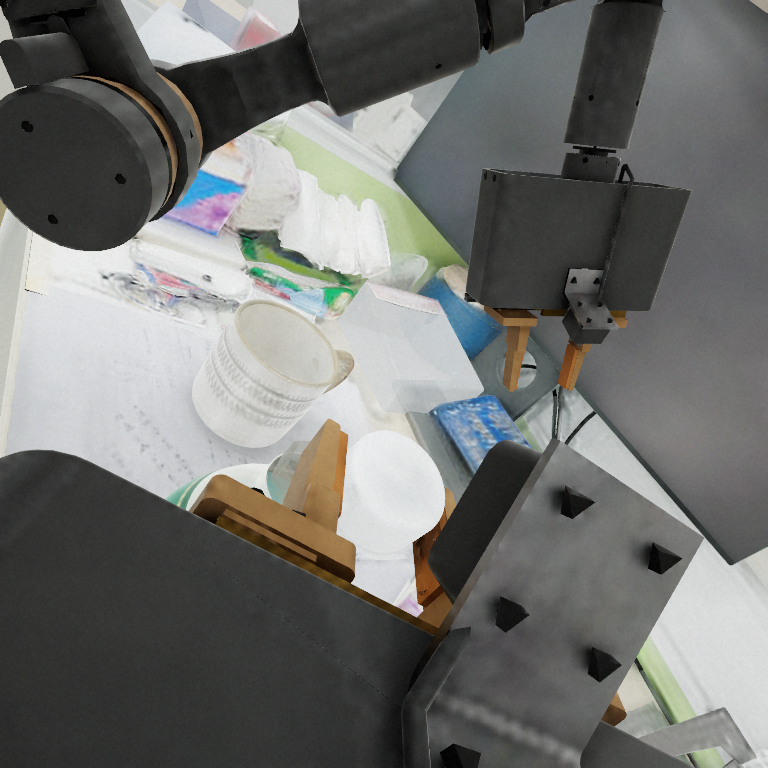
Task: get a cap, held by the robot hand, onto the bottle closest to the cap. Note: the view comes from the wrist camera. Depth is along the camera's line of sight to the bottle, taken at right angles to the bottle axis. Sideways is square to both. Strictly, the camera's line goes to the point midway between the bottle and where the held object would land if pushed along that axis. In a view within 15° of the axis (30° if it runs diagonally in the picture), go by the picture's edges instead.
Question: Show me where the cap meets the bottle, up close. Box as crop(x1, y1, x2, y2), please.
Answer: crop(190, 410, 450, 670)
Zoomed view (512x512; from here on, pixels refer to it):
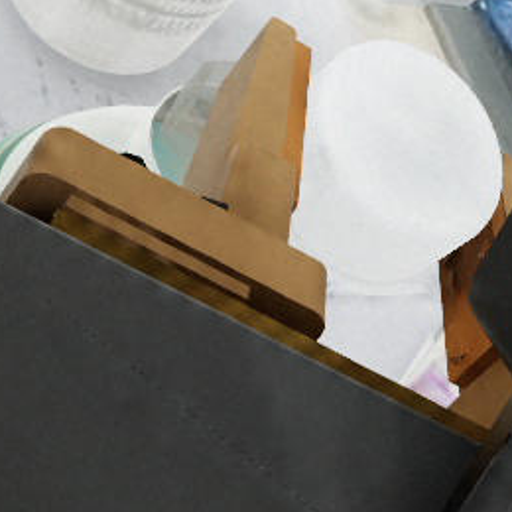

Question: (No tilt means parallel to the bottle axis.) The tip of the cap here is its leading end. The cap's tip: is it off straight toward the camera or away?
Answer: Away, by 11°.

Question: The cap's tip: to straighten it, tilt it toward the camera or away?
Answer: Toward, by 11°.

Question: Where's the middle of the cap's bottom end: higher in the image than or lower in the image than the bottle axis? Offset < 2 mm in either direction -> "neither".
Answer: lower

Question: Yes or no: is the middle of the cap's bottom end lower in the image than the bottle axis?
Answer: yes
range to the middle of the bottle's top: 15.7 cm
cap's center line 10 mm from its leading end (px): (392, 153)
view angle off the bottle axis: 50°
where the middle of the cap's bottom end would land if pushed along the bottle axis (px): (333, 201)
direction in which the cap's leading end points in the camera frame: [-0.54, 0.53, 0.65]

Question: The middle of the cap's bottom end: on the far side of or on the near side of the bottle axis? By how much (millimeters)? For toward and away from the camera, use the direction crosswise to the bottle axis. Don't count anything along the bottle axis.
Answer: 1 mm to the far side
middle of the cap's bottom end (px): (353, 183)
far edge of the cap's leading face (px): (408, 127)

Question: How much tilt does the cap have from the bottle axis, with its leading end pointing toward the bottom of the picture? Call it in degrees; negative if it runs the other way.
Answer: -2
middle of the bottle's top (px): (262, 127)
